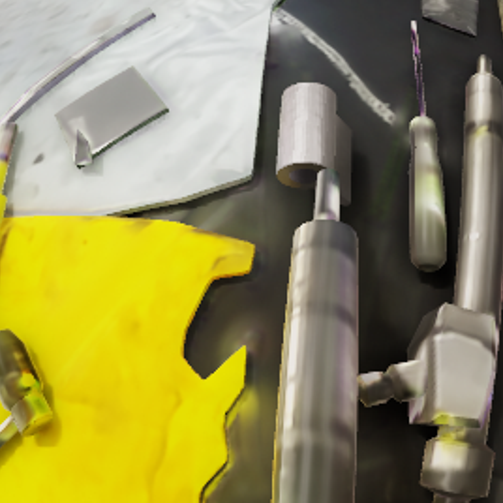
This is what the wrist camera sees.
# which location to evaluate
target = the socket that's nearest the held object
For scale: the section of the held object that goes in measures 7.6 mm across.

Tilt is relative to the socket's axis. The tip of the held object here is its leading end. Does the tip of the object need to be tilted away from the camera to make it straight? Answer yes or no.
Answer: no
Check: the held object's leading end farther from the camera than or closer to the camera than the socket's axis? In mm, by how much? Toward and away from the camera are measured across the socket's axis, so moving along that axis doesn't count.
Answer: closer, 4.3 mm
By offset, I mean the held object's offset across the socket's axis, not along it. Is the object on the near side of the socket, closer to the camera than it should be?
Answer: Yes
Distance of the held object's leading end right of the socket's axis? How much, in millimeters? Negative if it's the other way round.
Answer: 7.6
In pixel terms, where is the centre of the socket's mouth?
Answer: (305,176)
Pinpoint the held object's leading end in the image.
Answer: (328,174)
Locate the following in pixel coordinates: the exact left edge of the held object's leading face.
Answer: (317,174)
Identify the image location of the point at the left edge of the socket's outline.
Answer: (289,176)
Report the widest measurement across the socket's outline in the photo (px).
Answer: 32 px
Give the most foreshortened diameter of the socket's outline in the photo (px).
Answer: 15 px
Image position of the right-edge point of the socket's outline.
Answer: (321,176)
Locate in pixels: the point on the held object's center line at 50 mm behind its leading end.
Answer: (323,297)
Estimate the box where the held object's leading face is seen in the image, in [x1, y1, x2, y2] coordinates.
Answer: [317, 167, 339, 181]
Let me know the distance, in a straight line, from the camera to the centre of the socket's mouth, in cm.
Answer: 17.0 cm
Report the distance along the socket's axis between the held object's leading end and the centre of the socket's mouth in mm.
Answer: 1.6 mm
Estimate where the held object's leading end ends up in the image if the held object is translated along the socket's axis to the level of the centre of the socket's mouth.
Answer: (328,171)
